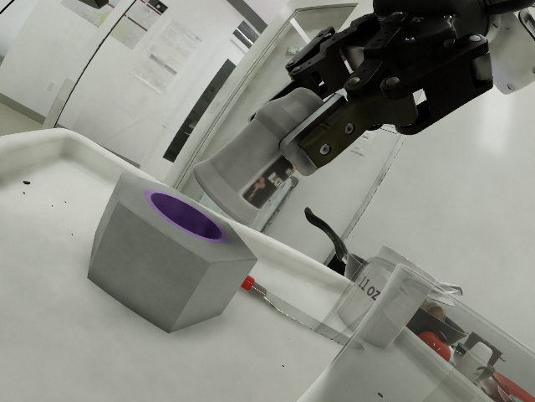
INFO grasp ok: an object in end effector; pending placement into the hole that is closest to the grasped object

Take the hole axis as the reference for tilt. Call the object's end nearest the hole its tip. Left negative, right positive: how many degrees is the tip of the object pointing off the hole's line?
-12.7°

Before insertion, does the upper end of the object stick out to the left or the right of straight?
right

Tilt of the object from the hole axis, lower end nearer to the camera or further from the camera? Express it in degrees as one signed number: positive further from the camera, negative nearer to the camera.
+5.3

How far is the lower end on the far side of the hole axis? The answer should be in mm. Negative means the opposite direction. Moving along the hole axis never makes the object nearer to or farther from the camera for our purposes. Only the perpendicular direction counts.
-3

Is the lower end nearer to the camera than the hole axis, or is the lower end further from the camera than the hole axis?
nearer

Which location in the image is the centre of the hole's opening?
[187, 215]

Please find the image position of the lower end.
[222, 196]

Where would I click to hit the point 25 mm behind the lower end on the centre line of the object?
[255, 163]

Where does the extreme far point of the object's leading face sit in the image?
[225, 189]

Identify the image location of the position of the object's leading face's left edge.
[192, 167]

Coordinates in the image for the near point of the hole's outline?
[179, 225]

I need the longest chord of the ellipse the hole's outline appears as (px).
82 px

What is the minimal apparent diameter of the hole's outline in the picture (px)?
22 px

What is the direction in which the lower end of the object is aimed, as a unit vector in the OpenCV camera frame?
[-0.72, 0.69, 0.10]

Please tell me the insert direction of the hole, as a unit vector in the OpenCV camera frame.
[-0.54, 0.84, 0.06]

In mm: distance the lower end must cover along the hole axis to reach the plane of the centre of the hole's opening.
20 mm

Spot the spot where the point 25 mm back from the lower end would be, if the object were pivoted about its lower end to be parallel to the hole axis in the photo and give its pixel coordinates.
[247, 156]

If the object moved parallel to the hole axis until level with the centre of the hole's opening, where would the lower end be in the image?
[203, 227]

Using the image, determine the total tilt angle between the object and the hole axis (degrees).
13.7°
